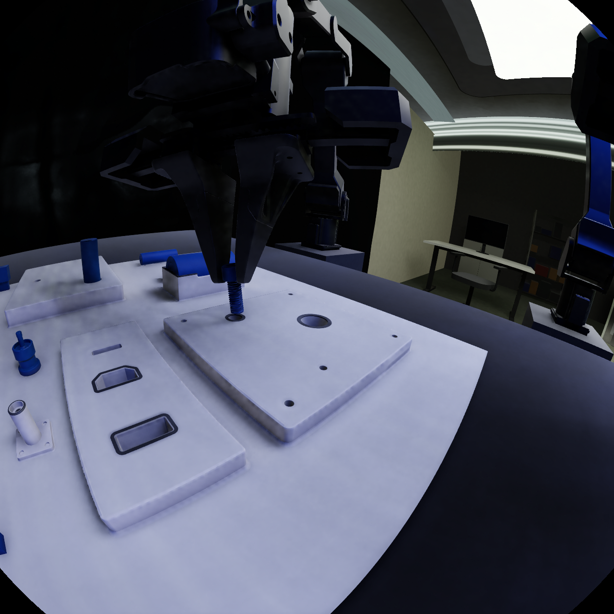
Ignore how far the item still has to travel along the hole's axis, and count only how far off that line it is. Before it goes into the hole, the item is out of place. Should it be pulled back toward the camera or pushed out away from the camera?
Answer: Pushed out
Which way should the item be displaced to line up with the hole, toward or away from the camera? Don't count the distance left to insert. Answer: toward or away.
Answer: away
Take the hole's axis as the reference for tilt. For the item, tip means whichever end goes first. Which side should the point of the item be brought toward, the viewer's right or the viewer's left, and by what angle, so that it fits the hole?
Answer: The viewer's left, 7°
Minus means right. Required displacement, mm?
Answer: 1 mm
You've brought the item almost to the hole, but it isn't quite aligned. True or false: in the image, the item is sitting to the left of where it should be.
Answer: False
